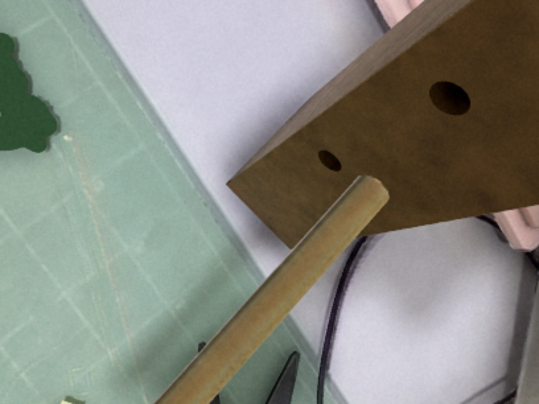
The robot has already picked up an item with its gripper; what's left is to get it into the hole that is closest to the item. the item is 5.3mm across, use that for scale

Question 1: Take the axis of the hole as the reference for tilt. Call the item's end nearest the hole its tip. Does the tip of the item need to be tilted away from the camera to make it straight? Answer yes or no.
yes
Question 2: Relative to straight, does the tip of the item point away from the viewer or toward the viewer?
toward
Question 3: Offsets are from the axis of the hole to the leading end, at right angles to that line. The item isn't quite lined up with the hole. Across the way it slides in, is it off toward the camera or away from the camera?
toward
